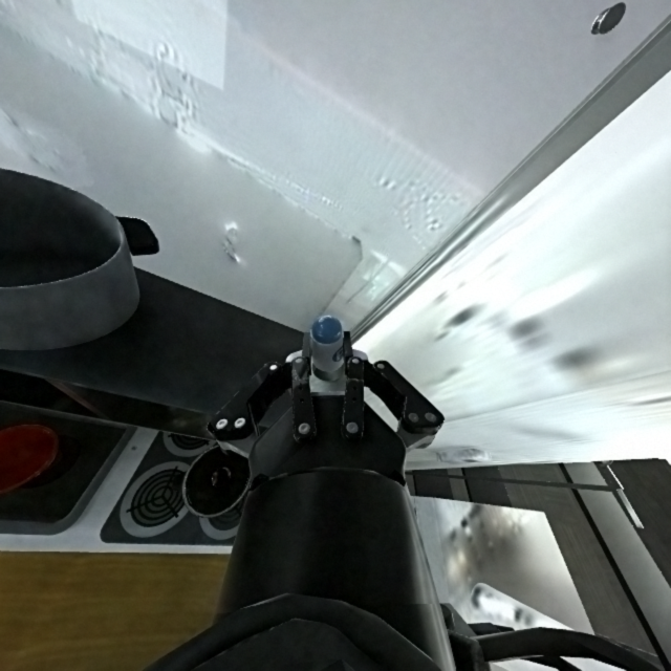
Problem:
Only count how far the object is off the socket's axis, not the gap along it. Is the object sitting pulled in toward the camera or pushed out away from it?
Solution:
Pushed out away from the camera, 6.8 mm.
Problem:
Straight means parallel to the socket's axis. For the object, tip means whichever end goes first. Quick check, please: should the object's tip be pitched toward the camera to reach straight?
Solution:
Yes
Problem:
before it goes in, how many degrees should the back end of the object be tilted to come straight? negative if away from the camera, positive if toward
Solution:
-6°
